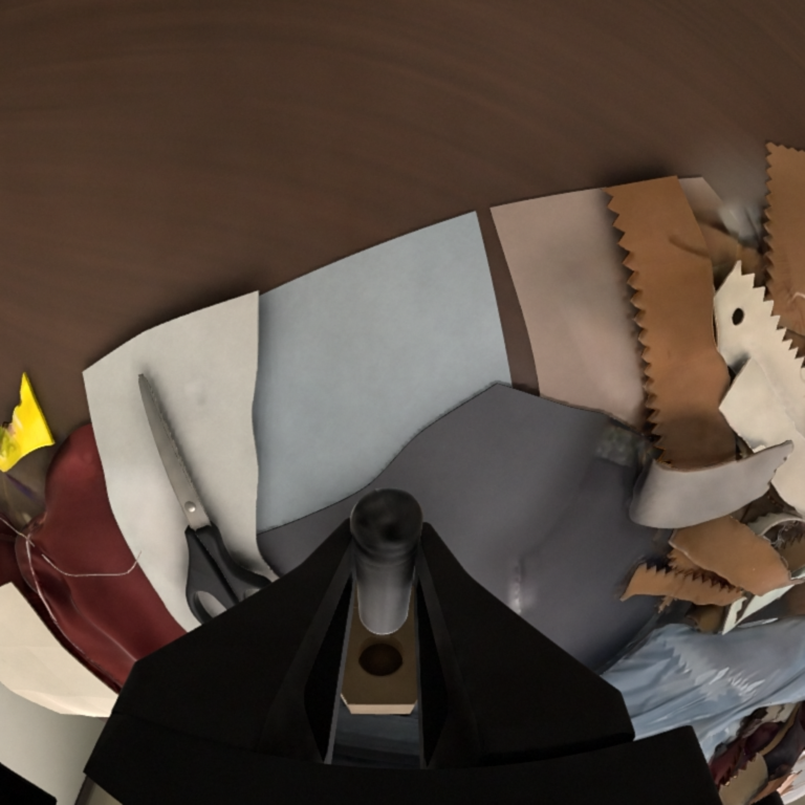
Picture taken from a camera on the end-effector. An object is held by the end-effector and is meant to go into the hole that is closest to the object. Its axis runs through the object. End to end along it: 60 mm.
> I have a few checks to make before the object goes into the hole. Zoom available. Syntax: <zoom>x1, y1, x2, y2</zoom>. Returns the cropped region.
<zoom>320, 510, 530, 720</zoom>
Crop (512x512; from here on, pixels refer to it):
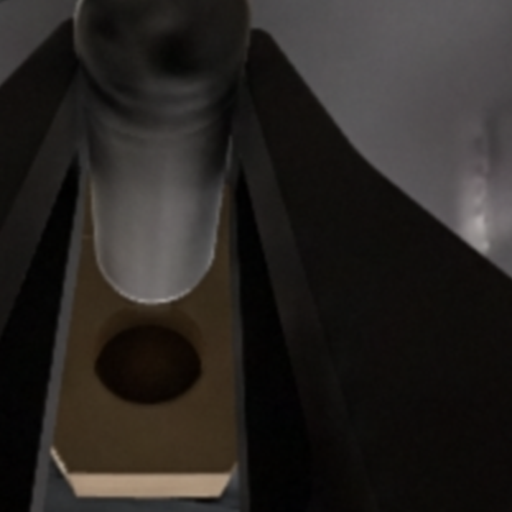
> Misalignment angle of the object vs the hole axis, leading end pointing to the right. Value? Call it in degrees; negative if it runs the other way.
1
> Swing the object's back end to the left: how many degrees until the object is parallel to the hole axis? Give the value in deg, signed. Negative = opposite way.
-1
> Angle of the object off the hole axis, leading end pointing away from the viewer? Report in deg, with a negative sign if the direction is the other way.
-4
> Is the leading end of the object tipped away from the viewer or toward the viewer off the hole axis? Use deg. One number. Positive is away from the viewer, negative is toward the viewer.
-4
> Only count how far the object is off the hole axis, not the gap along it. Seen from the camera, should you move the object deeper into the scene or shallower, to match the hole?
Shallower
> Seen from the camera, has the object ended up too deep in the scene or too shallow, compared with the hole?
Too deep
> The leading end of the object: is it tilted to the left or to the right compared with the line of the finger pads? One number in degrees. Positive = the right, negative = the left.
0
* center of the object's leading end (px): (152, 261)
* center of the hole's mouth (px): (148, 352)
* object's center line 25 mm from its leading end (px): (154, 177)
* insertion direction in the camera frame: [-0.06, 0.78, 0.63]
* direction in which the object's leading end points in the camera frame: [-0.05, 0.81, 0.58]
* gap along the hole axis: 31.5 mm
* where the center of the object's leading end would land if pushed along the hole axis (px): (149, 326)
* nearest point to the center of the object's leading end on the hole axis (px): (152, 292)
